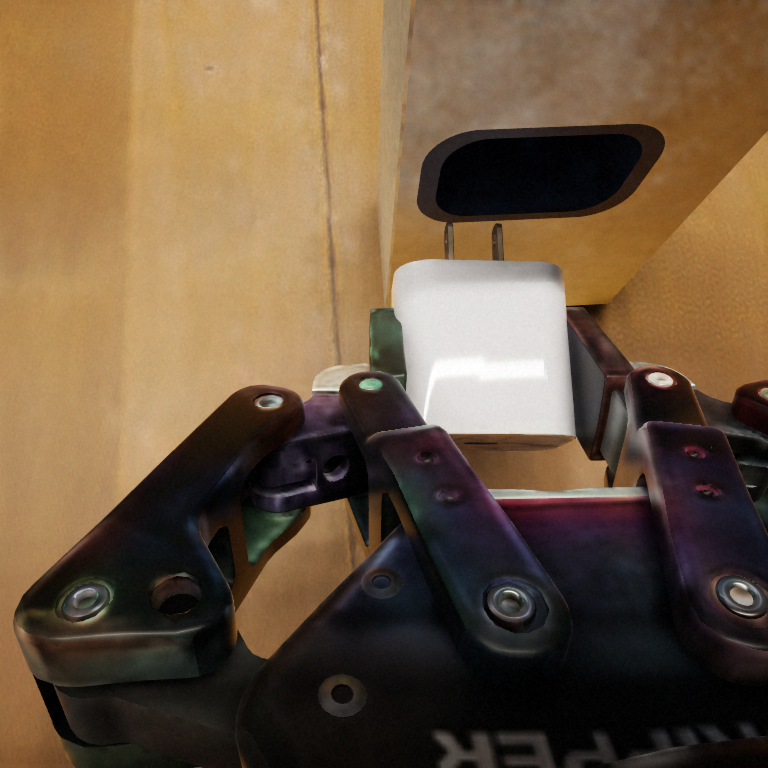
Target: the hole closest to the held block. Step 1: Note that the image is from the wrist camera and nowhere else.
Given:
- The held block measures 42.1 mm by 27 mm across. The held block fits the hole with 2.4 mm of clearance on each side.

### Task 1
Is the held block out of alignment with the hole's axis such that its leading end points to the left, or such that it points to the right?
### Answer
Right
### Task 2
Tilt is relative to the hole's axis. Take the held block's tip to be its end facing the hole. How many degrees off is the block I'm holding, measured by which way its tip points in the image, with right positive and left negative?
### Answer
4°
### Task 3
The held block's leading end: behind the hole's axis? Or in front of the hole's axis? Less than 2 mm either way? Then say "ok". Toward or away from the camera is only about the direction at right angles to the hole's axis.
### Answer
Behind
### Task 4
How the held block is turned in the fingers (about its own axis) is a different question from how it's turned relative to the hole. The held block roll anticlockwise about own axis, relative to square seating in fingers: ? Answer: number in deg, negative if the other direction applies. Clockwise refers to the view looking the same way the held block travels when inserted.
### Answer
-1
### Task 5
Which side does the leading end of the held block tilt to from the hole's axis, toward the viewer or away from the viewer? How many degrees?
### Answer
1° toward
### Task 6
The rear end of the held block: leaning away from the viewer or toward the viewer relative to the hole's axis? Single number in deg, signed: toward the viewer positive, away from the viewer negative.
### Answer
-1
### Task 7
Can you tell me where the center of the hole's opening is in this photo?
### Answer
(534, 178)
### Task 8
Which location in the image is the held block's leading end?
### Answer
(472, 225)
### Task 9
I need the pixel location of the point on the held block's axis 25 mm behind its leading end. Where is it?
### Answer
(476, 315)
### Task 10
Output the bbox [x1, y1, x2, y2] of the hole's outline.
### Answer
[436, 133, 642, 216]
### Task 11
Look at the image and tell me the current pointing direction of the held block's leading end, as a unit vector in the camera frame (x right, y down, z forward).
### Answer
[0.00, -0.97, 0.24]
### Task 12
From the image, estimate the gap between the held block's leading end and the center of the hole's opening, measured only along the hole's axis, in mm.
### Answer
3.4
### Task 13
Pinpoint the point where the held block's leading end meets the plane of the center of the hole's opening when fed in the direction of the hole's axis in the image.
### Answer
(471, 213)
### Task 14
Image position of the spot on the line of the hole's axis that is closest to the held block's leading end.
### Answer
(536, 191)
